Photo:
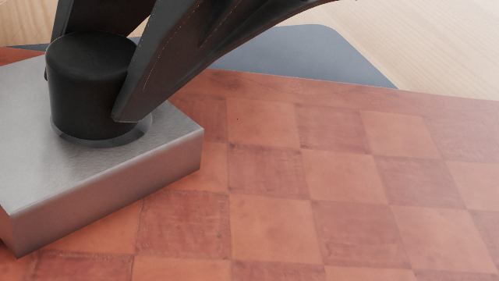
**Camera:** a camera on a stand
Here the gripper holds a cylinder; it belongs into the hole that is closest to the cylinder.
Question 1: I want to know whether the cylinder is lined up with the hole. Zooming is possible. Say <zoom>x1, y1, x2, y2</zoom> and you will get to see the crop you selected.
<zoom>0, 10, 190, 200</zoom>
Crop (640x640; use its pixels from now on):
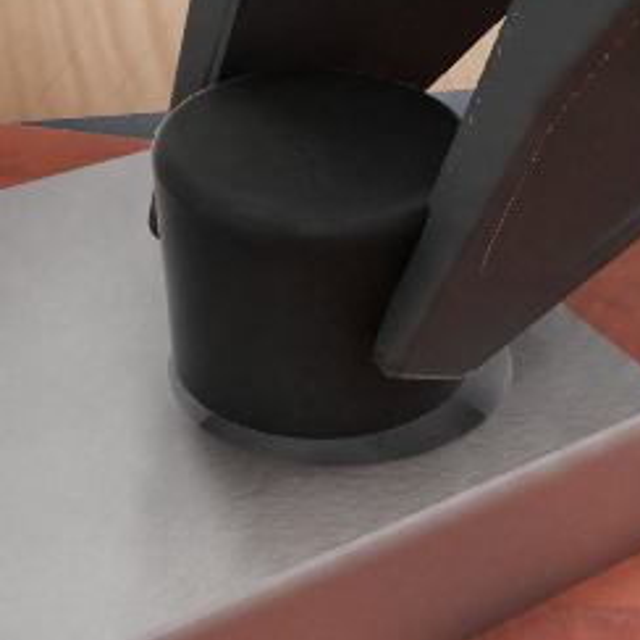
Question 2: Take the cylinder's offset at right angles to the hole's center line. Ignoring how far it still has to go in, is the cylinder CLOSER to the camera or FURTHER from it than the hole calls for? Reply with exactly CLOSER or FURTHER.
CLOSER
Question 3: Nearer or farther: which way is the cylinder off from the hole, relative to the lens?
Nearer
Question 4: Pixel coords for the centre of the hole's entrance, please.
x=343, y=361
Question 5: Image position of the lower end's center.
x=326, y=351
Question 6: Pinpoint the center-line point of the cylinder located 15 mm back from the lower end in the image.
x=321, y=222
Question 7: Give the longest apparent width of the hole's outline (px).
343
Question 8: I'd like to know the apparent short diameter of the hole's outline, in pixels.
196
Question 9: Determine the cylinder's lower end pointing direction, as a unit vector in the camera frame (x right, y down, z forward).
[-0.14, 0.78, 0.61]
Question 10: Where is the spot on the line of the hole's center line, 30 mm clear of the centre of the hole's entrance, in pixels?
x=335, y=92
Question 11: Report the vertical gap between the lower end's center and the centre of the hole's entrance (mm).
2.0
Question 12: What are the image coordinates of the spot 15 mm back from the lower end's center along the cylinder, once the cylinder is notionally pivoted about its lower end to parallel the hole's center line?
x=321, y=222
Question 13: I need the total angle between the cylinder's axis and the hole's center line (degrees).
0
